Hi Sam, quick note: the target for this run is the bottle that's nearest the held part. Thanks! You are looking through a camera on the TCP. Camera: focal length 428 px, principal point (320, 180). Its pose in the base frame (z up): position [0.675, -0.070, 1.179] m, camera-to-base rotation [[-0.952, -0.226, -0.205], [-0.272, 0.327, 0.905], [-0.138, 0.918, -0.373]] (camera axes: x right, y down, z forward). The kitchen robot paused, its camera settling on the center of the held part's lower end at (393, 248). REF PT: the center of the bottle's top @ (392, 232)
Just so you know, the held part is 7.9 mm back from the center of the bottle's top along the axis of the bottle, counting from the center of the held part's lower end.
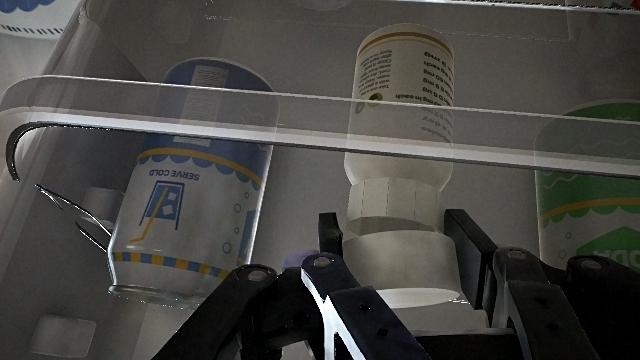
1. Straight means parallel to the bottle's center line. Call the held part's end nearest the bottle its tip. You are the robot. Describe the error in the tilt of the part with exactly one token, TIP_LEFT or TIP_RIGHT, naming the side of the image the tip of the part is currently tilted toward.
TIP_LEFT
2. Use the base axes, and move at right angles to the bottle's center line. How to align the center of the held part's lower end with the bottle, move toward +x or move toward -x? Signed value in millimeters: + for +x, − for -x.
-1.6
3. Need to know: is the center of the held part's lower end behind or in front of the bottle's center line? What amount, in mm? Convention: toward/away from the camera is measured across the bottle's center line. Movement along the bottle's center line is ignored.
in front, 5.4 mm
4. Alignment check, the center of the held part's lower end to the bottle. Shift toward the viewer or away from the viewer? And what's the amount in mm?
away, 5.4 mm
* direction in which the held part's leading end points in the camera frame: [-0.03, -0.90, 0.43]
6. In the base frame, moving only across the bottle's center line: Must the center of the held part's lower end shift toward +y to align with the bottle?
yes
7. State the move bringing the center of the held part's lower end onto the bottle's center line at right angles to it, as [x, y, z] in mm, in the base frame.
[-1.6, 5.2, 0.0]
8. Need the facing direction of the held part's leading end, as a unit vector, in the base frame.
[0.14, 0.10, -0.98]
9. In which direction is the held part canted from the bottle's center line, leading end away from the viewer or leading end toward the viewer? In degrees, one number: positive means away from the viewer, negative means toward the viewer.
2
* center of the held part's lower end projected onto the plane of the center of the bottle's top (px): (394, 228)
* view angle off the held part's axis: 74°
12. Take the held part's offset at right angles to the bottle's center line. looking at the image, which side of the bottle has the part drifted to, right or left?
right
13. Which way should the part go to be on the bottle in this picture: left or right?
left
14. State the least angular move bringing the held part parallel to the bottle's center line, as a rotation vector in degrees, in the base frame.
[-6, 8, 0]
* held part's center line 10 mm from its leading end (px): (396, 275)
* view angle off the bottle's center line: 74°
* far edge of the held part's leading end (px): (392, 263)
